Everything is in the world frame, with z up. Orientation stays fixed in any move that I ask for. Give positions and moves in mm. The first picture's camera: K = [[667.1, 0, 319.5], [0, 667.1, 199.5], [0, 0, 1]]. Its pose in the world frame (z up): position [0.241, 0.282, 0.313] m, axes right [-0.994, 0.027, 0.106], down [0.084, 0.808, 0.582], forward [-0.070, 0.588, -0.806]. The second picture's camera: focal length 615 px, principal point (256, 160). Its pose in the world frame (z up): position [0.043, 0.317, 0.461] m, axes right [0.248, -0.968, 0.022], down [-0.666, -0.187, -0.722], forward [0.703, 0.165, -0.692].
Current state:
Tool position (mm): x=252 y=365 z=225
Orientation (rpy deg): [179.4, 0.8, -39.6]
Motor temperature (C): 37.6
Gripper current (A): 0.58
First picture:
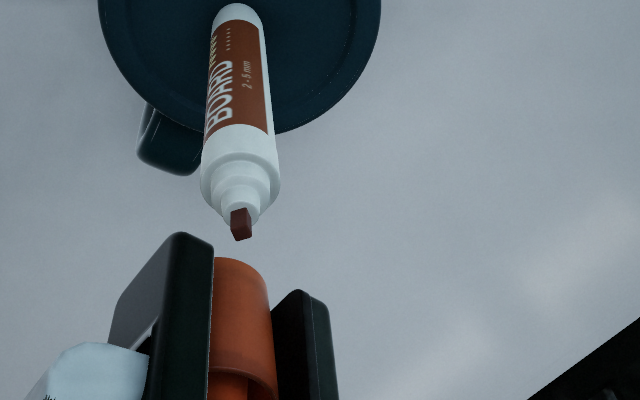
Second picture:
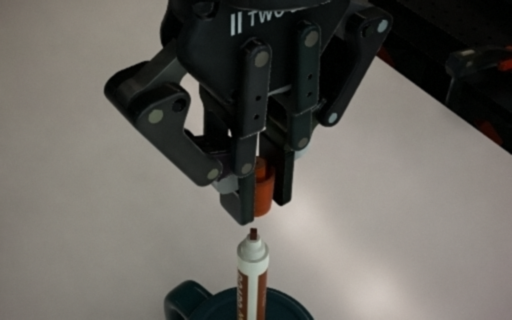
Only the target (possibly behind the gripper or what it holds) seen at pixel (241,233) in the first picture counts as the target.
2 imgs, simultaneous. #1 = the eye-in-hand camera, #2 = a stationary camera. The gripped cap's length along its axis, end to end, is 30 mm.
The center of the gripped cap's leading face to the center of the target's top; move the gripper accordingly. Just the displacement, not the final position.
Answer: x=-5 y=-1 z=-15
